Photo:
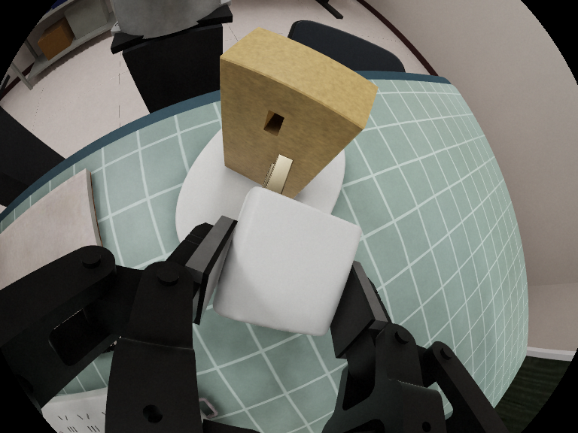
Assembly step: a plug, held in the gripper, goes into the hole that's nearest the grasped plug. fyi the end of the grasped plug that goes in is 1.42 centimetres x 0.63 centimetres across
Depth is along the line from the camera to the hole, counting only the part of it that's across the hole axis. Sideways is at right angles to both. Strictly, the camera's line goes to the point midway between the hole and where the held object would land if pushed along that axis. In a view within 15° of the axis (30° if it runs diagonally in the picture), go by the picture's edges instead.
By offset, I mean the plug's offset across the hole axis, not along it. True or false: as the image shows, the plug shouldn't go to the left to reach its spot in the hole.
False
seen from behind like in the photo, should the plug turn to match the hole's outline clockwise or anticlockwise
anticlockwise
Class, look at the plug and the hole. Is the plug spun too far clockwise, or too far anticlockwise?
clockwise
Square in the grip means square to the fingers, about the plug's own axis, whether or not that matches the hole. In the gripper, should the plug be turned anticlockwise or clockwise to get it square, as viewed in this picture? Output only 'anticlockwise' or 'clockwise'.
anticlockwise
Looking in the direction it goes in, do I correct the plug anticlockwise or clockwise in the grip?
anticlockwise
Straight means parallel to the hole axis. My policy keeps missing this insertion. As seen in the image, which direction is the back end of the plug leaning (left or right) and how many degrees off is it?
Right, 8.6 degrees
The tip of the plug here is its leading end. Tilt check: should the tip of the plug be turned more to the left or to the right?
right
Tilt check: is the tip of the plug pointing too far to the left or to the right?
left
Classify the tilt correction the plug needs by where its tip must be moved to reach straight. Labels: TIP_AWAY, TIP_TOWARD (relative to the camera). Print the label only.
TIP_AWAY
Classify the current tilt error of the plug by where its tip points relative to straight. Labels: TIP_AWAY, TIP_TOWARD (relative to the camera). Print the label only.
TIP_TOWARD
